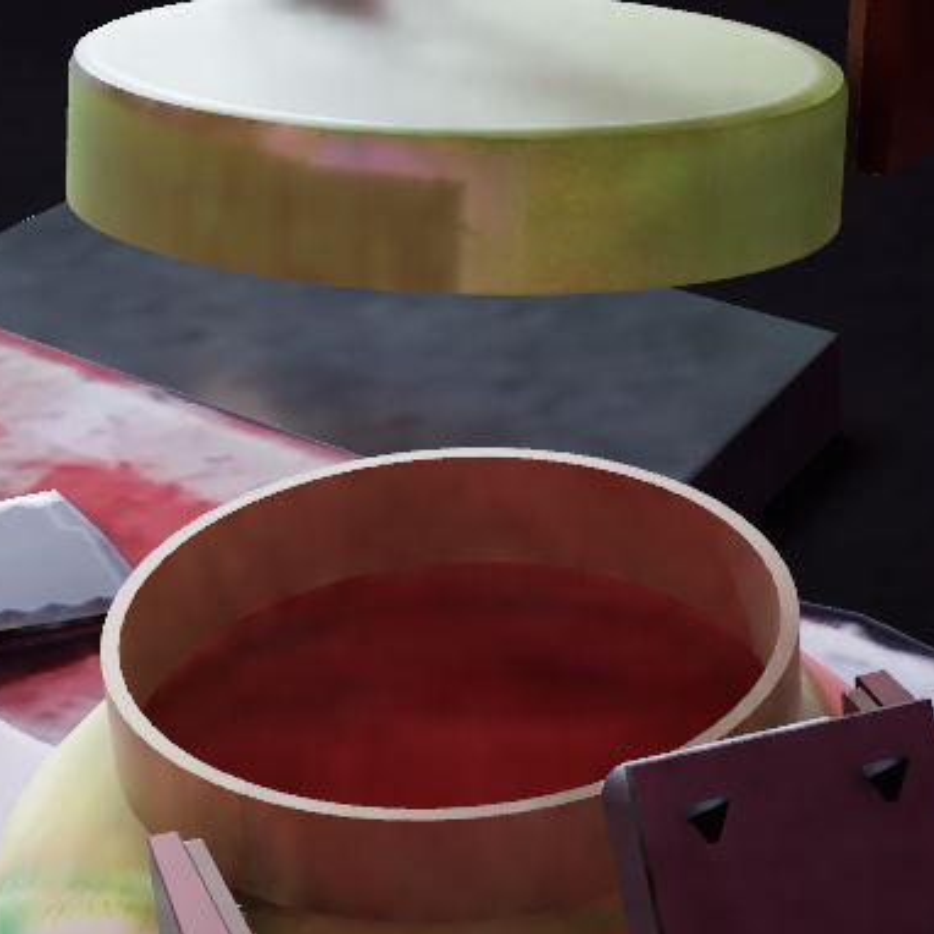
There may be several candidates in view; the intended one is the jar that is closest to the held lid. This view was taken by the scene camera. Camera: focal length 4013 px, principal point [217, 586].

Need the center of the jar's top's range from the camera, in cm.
45.1 cm

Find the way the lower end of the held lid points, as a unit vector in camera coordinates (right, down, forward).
[-0.02, 0.95, 0.31]

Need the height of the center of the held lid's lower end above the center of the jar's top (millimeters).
45

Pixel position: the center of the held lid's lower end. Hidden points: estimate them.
[451, 200]

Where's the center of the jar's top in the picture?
[447, 619]

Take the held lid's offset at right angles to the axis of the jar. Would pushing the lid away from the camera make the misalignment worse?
Yes

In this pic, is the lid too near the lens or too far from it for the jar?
Too far

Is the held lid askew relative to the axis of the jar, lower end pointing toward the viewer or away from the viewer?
toward

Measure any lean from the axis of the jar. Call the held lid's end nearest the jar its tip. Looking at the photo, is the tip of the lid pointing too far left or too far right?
It's pointing too far left.

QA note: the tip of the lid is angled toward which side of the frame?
Left
